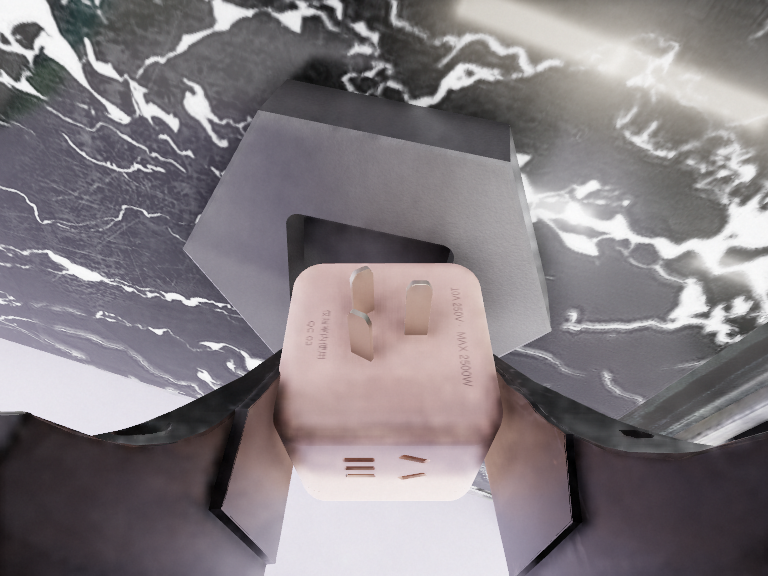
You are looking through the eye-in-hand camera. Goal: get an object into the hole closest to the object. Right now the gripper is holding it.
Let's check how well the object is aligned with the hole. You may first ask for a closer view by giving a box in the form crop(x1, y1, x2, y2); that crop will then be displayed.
crop(210, 180, 600, 570)
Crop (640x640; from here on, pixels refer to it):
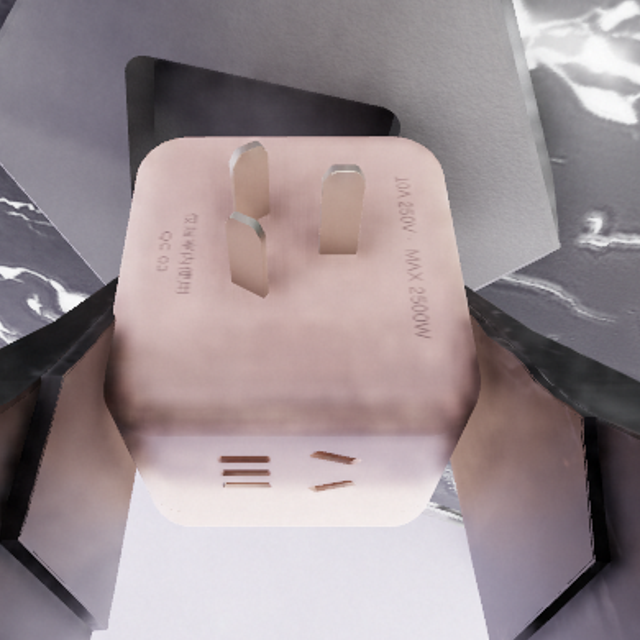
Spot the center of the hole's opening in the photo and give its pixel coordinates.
[251, 180]
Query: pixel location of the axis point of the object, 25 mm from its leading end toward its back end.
[290, 317]
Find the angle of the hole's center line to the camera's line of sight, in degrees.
47 degrees
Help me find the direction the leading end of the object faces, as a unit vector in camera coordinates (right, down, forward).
[0.00, -0.76, 0.64]
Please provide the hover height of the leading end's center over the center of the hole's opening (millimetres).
8.6 mm
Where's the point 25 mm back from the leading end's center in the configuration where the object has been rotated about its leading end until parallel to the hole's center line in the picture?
[266, 309]
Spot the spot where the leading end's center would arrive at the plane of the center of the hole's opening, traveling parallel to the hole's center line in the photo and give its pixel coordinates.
[296, 189]
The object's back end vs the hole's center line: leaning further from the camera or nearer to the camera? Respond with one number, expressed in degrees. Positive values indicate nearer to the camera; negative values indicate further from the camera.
-3
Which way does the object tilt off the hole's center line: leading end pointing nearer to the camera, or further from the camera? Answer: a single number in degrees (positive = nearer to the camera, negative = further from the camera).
3
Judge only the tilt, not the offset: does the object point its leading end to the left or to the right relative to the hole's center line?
Left
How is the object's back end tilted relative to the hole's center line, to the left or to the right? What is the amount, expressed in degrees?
Right, 11 degrees
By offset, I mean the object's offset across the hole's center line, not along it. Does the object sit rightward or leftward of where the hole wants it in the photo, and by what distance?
Rightward, 10.7 mm
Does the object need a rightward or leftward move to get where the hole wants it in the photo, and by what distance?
Leftward, 10.7 mm
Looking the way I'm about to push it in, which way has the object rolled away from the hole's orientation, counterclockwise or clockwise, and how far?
Counterclockwise, 7°.
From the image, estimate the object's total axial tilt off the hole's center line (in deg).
12 degrees
